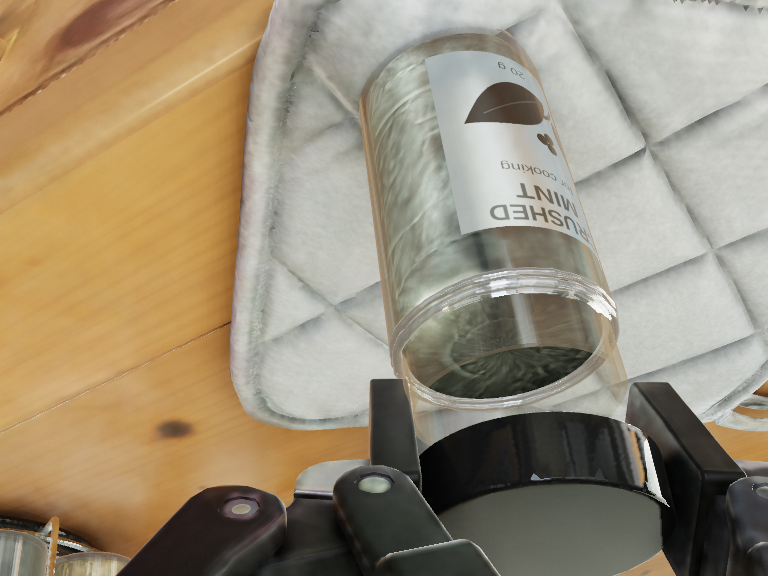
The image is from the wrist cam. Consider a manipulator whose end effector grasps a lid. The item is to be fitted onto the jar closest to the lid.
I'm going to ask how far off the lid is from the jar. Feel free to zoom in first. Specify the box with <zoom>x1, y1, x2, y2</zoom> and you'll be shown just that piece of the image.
<zoom>360, 186, 750, 576</zoom>
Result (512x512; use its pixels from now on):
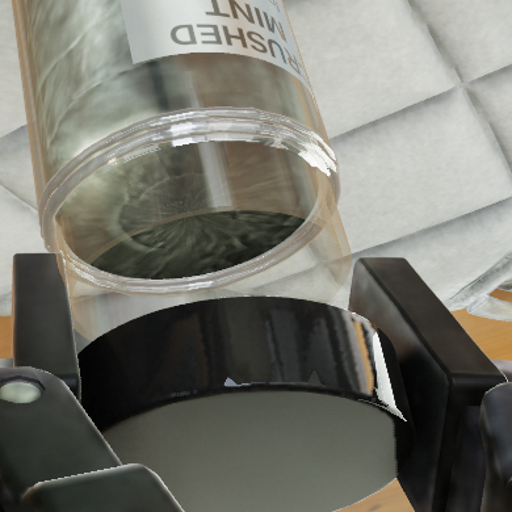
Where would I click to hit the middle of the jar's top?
(206, 288)
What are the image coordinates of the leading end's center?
(226, 382)
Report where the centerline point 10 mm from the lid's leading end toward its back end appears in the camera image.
(236, 451)
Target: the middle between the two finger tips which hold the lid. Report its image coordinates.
(205, 318)
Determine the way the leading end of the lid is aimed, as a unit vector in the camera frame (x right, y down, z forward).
[-0.02, -0.77, 0.64]
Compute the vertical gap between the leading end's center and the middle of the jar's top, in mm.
11.7
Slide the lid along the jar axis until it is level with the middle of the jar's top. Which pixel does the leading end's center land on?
(209, 306)
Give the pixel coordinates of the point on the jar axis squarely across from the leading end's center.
(223, 365)
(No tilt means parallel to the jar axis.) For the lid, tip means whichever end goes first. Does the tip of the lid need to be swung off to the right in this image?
No.
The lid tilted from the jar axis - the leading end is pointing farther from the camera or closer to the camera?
Farther
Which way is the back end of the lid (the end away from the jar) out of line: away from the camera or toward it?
Toward it
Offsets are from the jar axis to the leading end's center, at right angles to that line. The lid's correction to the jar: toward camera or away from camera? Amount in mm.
Toward camera, 5.5 mm.
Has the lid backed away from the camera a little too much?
Yes
